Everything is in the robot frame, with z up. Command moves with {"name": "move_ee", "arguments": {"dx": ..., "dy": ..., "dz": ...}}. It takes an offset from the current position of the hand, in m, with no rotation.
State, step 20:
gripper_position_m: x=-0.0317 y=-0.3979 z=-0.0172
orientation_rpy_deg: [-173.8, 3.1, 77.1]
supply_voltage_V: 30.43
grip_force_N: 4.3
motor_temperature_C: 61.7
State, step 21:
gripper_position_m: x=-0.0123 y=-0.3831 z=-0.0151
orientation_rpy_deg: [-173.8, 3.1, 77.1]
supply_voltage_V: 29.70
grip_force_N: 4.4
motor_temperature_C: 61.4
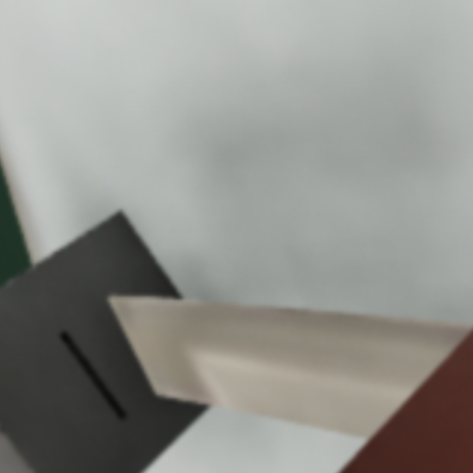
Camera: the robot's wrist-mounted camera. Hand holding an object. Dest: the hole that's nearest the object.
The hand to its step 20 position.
{"name": "move_ee", "arguments": {"dx": -0.0194, "dy": -0.0148, "dz": -0.0021}}
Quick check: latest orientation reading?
[-173.8, 3.1, 77.1]
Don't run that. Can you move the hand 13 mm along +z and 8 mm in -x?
{"name": "move_ee", "arguments": {"dx": -0.0080, "dy": 0.0000, "dz": 0.0130}}
